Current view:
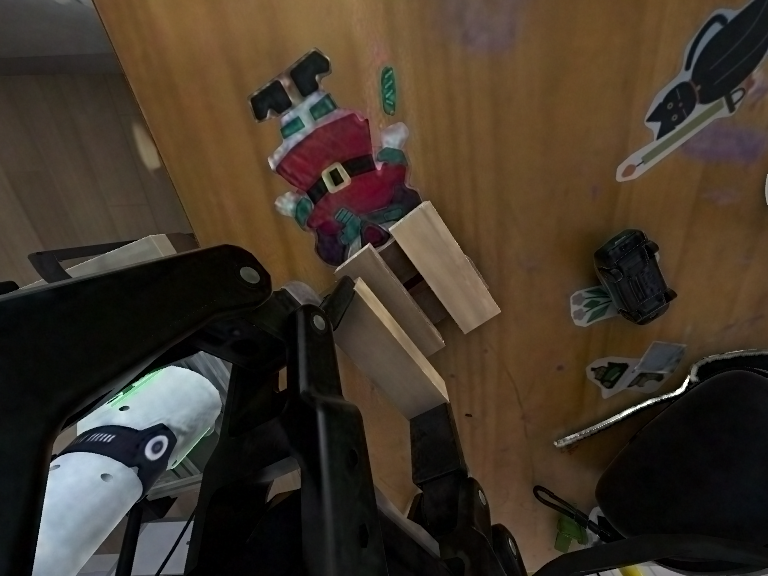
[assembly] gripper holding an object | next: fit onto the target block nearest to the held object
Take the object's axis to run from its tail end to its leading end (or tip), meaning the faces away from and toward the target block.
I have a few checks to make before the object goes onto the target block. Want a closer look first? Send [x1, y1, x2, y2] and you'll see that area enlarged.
[240, 180, 480, 420]
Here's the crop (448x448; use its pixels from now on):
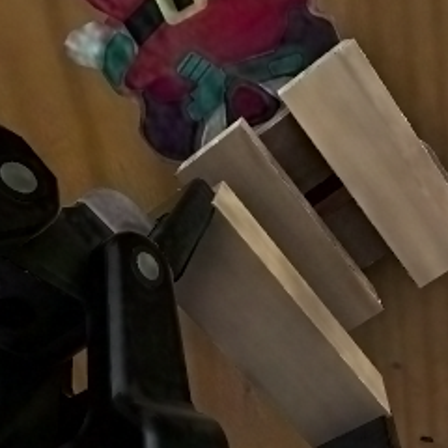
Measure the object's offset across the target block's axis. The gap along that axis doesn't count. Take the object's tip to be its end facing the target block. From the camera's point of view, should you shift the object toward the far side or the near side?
The near side
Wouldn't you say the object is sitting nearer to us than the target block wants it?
No
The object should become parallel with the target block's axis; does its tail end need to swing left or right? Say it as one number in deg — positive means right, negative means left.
4
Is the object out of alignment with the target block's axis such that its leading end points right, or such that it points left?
right
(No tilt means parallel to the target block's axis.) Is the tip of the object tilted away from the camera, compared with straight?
No
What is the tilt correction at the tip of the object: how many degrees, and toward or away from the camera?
3° away from the camera
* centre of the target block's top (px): (285, 246)
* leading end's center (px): (273, 307)
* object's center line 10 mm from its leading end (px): (271, 330)
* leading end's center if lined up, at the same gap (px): (288, 270)
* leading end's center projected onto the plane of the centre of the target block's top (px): (272, 279)
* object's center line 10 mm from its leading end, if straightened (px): (274, 328)
